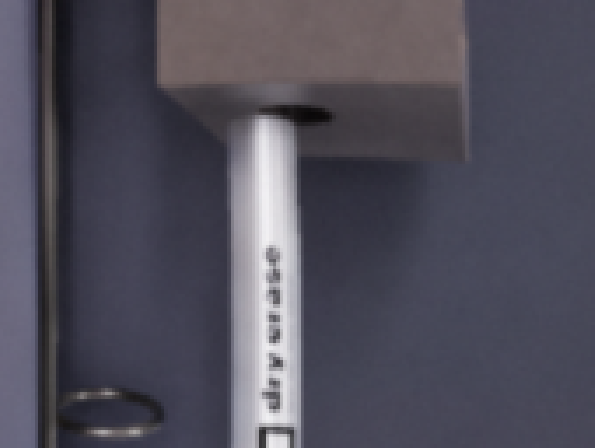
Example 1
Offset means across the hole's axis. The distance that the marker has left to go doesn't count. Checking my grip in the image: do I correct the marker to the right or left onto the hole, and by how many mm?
Right, 5.2 mm
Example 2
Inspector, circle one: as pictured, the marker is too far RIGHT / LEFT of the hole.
Left
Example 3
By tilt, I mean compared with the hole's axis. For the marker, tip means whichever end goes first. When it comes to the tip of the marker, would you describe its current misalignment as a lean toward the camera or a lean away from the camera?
Away
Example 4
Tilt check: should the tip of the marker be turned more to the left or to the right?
right
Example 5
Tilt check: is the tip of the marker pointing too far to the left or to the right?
left
